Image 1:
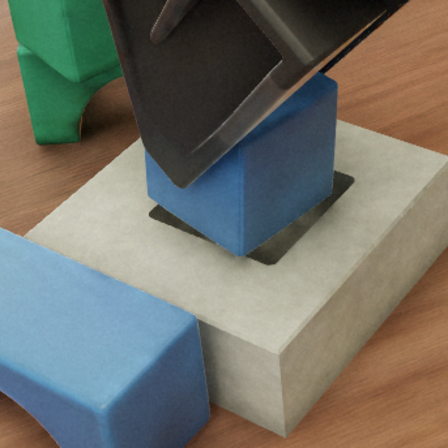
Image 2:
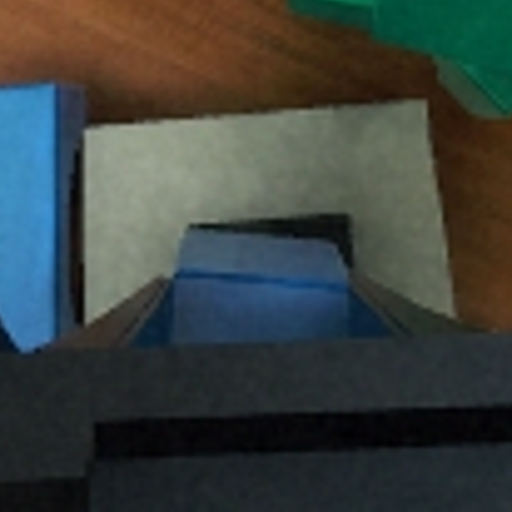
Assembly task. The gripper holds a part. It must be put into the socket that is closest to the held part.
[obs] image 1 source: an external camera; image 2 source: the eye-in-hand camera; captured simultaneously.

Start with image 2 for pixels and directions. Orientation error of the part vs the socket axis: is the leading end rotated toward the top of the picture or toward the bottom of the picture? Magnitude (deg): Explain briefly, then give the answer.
Leading end at (254, 319)
10 mm back along its center line: (255, 338)
If it were straight, that would be at (253, 333)
The difference has a component of 5.6 px toward the bottom of the picture
At about 6.75 px/mm, that's 5.6 / 6.75 = 0.8 mm
Its tail end leans asin(0.8 / 10) = 5° that way, so its leading end points toward the top of the picture
=> Up, 5°

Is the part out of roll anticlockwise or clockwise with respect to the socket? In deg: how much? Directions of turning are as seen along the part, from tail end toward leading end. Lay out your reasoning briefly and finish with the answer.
Across its leading end, its midline runs from (175, 312) to (332, 326)
Matched to the socket, that would run from (175, 326) to (332, 312)
So it's rolled about 9° clockwise
=> Clockwise, 9°

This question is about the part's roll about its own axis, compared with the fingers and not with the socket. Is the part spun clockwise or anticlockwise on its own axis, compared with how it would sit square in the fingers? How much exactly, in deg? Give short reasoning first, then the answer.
Across its leading end, its midline runs from (175, 312) to (332, 326)
Square in the fingers, that would run from (175, 322) to (332, 316)
So it's rolled about 6° clockwise
=> Clockwise, 6°

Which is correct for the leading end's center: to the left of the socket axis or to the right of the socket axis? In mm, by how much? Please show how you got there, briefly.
Leading end at (254, 319), socket at (275, 316)
Gap along the axis ≈ 3.0 mm
Pushed straight in, it lands at (254, 315)
Its miss has a component of 21.0 px to the left
Scale that way ≈ 5.37 px/mm
Offset = 21.0 / 5.37 = 3.9 mm
=> Left, 3.9 mm

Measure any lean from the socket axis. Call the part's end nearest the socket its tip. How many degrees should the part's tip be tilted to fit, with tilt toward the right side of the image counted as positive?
2°

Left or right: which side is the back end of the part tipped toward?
Right
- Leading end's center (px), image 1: (239, 195)
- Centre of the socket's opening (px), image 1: (252, 197)
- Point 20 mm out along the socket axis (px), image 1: (245, 121)
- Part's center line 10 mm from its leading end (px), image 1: (239, 159)
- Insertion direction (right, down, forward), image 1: [0.09, 0.79, 0.61]
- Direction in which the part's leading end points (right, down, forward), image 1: [0.01, 0.77, 0.64]
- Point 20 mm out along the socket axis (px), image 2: (276, 343)
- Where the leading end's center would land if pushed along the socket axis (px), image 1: (240, 206)

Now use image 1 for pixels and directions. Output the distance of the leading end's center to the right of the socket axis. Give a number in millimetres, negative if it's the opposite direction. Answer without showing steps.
-2.7
